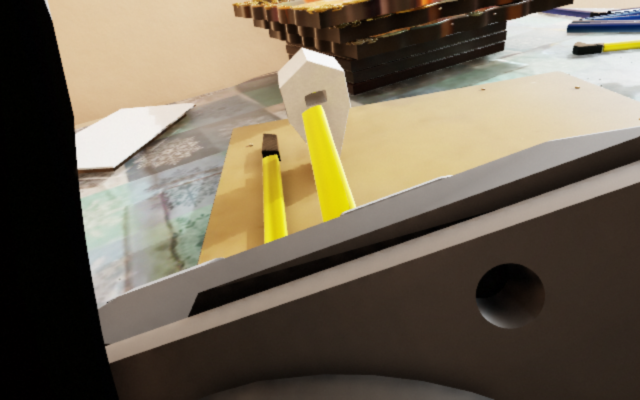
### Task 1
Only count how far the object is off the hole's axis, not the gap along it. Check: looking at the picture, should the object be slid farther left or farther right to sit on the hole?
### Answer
Farther right
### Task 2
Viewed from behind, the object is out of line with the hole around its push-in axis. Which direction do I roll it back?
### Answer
Clockwise
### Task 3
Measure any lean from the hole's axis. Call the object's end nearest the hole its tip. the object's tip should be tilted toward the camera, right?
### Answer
no
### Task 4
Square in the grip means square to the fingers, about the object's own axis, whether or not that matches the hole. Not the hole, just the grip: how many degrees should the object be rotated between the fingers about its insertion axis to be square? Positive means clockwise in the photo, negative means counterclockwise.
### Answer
5°
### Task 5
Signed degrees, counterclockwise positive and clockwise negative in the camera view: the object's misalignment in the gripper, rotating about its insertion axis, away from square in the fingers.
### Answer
5°
